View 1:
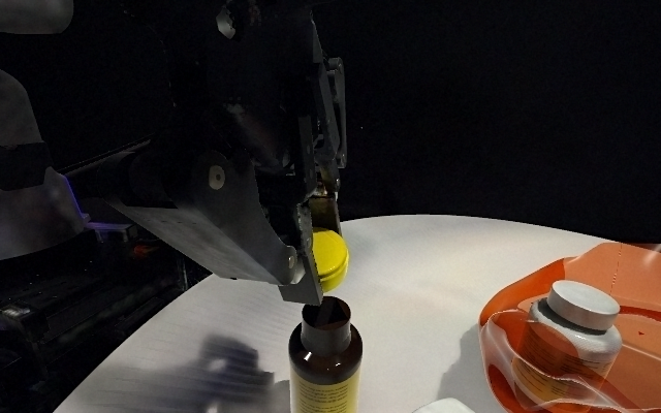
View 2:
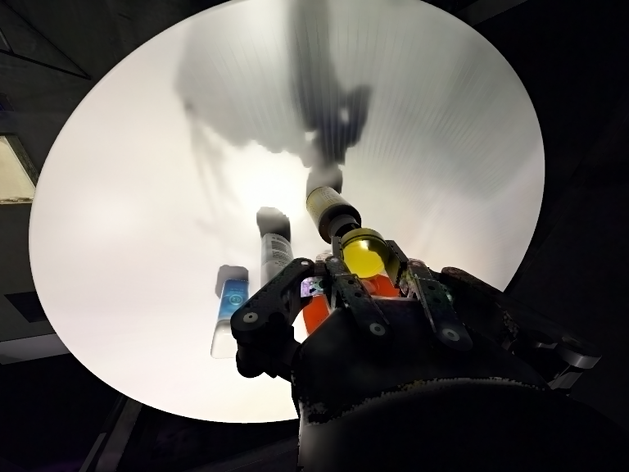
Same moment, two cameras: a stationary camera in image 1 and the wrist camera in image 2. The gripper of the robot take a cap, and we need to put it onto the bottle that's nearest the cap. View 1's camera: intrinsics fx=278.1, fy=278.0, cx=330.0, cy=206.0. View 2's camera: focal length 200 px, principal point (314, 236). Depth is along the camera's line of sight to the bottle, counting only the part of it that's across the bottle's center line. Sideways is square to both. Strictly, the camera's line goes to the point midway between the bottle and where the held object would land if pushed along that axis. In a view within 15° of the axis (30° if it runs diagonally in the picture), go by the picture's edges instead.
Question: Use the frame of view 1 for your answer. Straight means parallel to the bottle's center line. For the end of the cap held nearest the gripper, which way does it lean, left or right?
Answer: left

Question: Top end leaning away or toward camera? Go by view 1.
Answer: toward

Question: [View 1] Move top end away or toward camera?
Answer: away

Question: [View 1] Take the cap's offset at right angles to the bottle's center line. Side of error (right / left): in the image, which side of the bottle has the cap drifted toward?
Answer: Left

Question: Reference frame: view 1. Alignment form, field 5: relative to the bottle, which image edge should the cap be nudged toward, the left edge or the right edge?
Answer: Right edge
